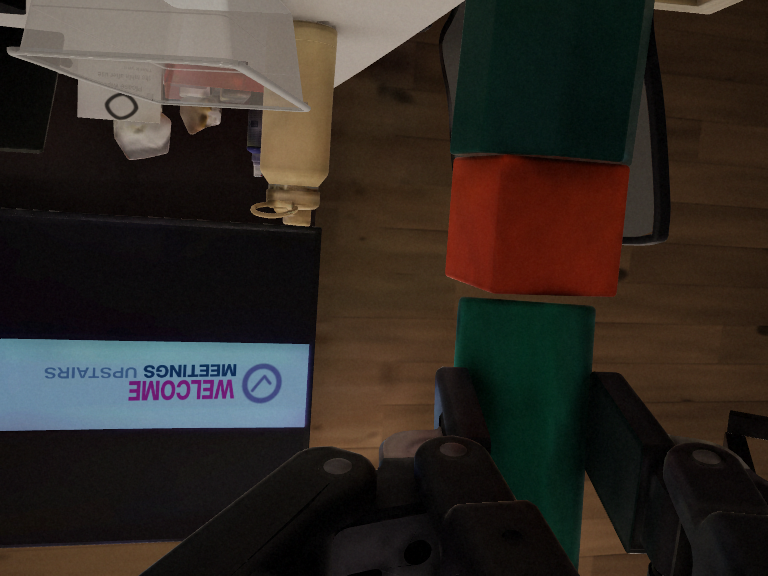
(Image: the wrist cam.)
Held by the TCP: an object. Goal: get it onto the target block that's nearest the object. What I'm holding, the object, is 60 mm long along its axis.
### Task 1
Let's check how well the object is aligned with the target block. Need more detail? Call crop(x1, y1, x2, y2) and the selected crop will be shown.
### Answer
crop(360, 190, 730, 560)
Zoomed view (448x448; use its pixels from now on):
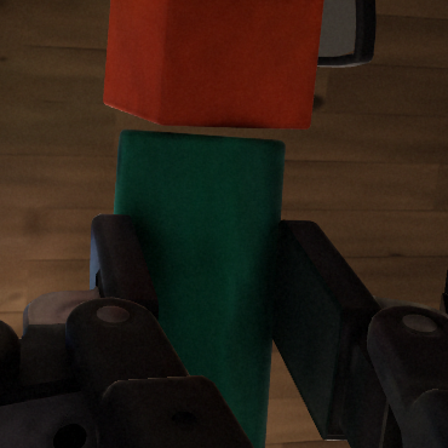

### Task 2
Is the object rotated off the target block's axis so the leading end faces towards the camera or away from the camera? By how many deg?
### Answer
away, 7 deg

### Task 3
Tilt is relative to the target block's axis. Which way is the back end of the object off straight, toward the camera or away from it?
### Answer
Toward the camera, by 7°.

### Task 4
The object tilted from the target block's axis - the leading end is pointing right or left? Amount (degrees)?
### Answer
left, 1 deg

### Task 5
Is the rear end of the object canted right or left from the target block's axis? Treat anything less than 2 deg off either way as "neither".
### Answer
neither

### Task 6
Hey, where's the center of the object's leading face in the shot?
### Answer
[201, 134]

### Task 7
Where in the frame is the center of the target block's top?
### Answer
[200, 117]

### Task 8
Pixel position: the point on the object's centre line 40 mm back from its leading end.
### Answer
[186, 346]

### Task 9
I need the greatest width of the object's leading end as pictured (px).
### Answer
167 px

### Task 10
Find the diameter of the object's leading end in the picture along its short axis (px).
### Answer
3 px

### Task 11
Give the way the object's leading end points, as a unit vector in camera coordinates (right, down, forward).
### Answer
[0.07, -1.00, 0.00]

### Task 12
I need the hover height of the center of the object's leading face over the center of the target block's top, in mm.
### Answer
2.8 mm

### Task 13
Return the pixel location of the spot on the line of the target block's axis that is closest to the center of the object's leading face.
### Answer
[199, 132]

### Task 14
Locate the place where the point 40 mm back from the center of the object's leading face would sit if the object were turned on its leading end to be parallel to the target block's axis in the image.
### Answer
[182, 338]

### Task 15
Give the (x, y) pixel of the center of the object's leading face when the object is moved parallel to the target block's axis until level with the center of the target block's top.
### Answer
[202, 119]
